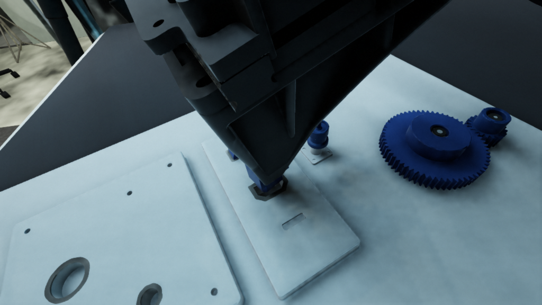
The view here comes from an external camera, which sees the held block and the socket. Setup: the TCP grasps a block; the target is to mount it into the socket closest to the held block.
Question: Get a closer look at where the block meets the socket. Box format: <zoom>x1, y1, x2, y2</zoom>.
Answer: <zoom>220, 130, 320, 230</zoom>
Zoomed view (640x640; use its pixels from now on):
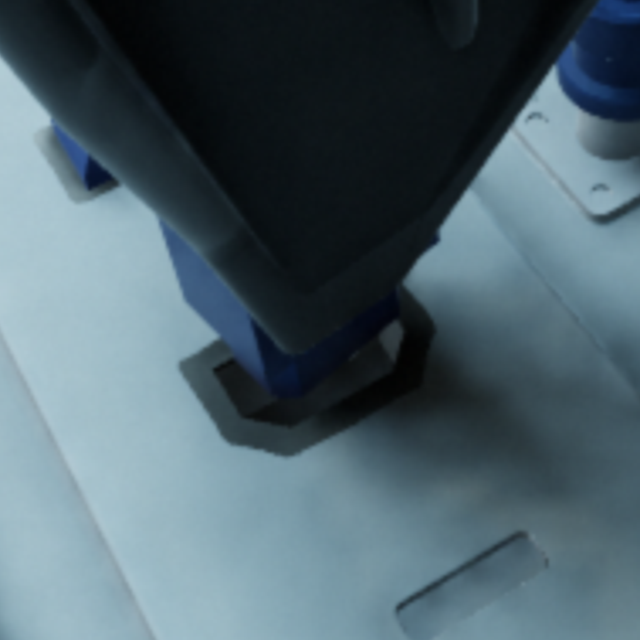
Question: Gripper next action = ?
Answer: Move the block 1 mm left and 1 mm to the near side. Then push it straight in.
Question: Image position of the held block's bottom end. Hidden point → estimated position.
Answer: (325, 330)
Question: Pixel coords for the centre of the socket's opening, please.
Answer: (317, 361)
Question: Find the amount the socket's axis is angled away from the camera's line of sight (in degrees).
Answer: 31 deg
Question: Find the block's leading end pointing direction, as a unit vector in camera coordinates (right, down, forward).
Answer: [0.11, 0.62, 0.78]
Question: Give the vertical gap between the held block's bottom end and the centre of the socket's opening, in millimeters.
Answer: 3 mm
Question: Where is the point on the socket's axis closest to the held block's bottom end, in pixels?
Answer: (314, 345)
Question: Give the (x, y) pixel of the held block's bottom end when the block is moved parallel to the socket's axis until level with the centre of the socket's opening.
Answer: (328, 346)
